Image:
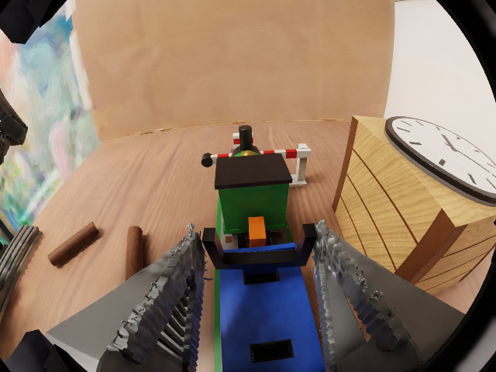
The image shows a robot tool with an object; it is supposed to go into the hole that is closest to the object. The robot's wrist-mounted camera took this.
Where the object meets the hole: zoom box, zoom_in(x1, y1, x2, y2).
zoom_in(200, 200, 320, 320)
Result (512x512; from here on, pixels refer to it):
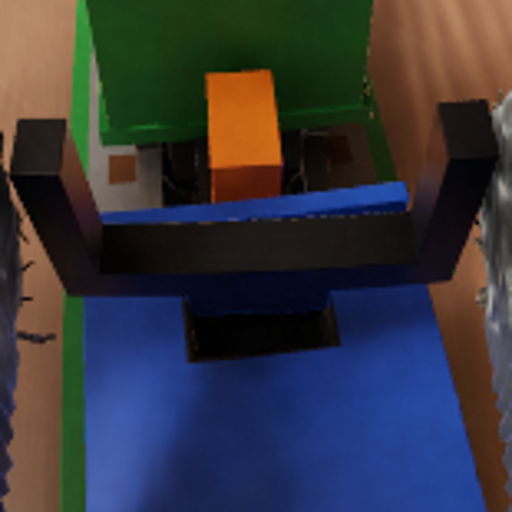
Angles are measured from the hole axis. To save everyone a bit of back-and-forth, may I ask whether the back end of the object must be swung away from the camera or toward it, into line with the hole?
Away
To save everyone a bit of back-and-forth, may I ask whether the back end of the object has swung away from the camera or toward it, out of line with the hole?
Toward
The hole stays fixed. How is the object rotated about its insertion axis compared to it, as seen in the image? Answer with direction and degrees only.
clockwise 5 degrees
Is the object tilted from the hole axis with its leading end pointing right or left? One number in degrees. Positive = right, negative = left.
1
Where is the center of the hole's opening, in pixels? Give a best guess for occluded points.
(260, 323)
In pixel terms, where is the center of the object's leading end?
(259, 293)
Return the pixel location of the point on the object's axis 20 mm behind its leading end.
(257, 235)
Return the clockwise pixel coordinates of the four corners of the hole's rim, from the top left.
(189, 303), (323, 289), (333, 341), (193, 357)
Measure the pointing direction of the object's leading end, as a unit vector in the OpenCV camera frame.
[0.07, 0.72, 0.70]
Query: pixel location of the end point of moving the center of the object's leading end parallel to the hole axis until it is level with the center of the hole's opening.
(259, 323)
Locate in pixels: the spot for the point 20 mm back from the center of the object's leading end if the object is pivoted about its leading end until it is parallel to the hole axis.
(259, 220)
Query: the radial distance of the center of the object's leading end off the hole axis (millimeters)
0
